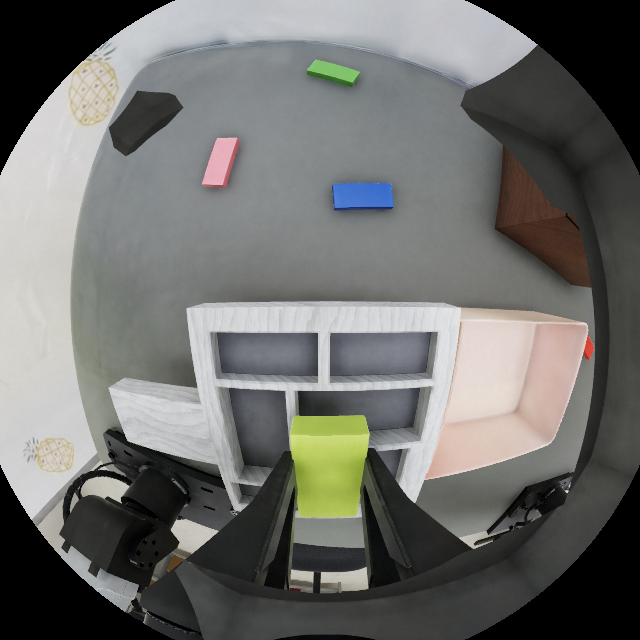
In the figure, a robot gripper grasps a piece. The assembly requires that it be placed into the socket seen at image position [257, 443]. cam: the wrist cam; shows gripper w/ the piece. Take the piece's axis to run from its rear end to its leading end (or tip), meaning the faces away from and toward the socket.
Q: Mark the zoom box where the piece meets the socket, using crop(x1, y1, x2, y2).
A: crop(160, 290, 480, 610)
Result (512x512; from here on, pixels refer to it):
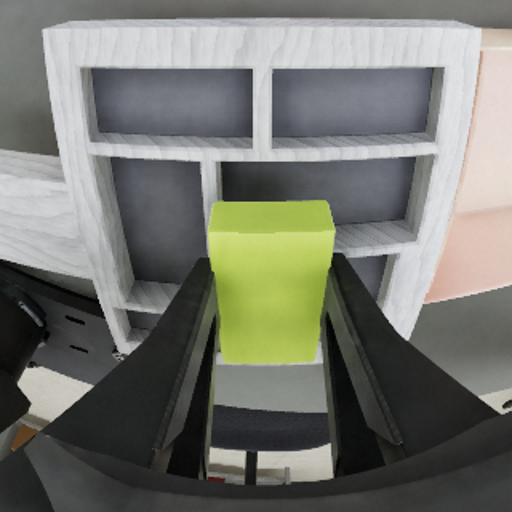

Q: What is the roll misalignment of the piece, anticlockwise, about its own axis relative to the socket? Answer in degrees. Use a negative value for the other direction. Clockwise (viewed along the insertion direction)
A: 1

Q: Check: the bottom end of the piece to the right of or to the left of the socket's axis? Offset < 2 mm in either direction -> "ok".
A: Right

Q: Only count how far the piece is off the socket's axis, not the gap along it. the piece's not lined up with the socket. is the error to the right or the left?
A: to the right

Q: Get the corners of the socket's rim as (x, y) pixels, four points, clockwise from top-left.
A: (88,154), (202,161), (214,313), (123,303)

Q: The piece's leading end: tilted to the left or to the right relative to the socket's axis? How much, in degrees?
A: 0 deg

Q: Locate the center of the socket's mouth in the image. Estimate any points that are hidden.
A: (155,246)

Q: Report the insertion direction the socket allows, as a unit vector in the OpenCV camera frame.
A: [0.01, -0.19, 0.98]

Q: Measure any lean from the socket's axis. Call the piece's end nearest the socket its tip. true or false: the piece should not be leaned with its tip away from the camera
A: false

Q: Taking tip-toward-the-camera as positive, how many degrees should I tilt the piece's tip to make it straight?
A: -2 degrees

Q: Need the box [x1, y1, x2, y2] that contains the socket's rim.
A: [88, 154, 214, 313]

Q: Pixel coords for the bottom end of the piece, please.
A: (269,278)

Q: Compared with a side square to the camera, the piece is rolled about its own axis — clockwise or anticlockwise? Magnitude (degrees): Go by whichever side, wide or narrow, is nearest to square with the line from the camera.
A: Clockwise, 1 deg
